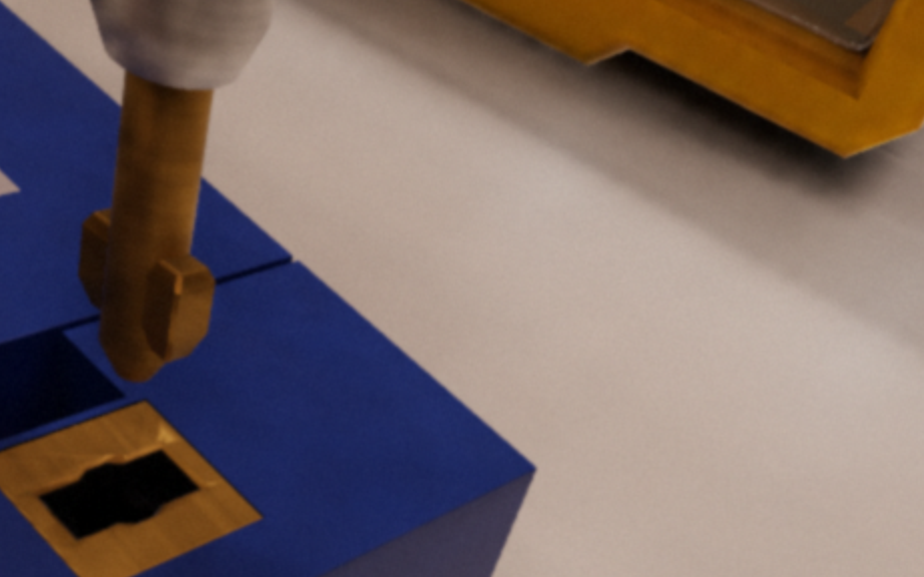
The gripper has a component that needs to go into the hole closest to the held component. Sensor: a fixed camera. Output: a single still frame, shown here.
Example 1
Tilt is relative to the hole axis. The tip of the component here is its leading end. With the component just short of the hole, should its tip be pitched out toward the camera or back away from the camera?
Back away from the camera
